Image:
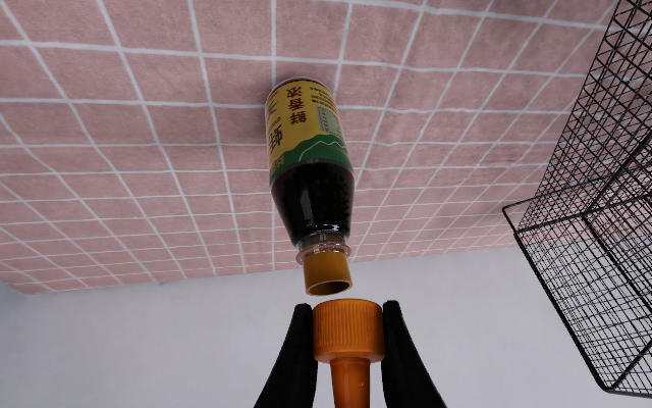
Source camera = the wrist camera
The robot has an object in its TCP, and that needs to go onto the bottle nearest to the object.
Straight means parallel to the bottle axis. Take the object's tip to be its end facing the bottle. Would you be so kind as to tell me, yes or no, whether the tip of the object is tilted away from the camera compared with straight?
Yes
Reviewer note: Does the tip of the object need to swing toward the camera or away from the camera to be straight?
The tip needs to swing 5° toward the camera.
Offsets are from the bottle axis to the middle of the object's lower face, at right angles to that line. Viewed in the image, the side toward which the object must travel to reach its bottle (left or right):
Left
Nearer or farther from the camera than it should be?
nearer
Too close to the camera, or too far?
Too close.
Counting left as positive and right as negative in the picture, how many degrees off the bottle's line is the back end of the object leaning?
8°
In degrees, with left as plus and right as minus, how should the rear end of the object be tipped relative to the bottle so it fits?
-8°
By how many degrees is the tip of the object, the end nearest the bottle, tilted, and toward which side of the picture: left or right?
8° to the right
